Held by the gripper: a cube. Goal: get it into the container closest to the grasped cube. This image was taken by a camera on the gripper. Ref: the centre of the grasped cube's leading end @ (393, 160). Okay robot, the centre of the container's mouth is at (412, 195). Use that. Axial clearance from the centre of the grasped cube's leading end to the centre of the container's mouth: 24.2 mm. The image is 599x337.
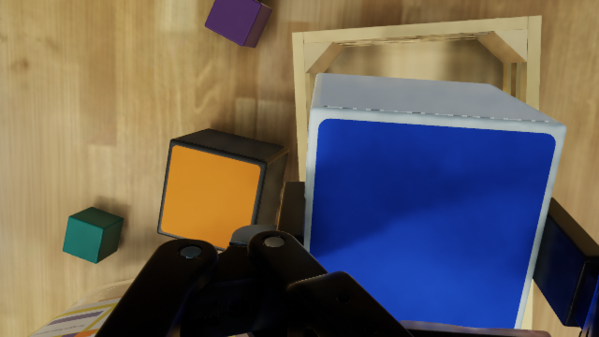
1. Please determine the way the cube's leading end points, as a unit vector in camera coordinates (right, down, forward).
[0.06, -0.32, 0.95]
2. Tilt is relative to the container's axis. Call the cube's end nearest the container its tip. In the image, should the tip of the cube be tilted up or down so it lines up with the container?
down
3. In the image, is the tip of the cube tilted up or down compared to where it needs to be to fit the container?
up
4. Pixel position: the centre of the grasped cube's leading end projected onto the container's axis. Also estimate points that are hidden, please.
(413, 208)
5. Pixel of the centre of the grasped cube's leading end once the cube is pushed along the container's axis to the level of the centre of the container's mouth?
(394, 152)
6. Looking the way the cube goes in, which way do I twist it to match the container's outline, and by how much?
Counterclockwise, 7°
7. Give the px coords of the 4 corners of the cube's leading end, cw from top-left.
(316, 72), (491, 83), (463, 241), (305, 229)
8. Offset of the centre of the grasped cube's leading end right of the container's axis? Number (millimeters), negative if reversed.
-9.1
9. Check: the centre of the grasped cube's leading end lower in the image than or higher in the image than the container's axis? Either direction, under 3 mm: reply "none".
Higher
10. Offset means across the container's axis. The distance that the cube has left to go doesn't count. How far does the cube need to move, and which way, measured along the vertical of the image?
20.7 mm toward the bottom
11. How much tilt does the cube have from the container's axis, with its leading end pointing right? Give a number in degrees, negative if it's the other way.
-8
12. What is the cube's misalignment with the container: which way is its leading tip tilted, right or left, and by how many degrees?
Left, 8 degrees
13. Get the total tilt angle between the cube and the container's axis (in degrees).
11 degrees
